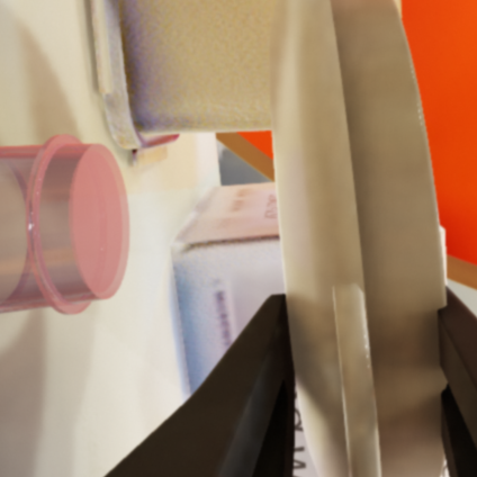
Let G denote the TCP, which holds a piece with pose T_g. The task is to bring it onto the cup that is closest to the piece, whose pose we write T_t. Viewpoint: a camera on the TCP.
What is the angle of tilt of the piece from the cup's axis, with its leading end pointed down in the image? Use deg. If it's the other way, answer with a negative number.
1
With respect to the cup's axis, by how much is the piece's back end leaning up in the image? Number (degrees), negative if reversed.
1
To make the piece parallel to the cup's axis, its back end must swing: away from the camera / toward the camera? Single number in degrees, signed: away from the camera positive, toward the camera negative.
-1
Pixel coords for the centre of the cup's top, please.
(104, 220)
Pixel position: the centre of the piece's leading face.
(289, 230)
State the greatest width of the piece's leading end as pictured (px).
449
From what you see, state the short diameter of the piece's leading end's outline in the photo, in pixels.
20
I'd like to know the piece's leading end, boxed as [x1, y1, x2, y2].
[265, 15, 309, 462]
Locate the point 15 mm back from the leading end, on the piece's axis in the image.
(347, 224)
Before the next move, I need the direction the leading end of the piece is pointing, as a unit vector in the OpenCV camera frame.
[-0.99, 0.09, -0.05]
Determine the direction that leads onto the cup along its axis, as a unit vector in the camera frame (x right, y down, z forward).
[-1.00, 0.08, -0.03]
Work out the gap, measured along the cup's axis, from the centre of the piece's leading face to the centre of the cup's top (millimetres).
47
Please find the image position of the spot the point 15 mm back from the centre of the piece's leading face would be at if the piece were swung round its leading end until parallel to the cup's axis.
(347, 225)
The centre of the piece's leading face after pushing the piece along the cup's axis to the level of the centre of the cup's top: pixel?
(105, 246)
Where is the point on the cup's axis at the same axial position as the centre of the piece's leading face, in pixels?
(288, 205)
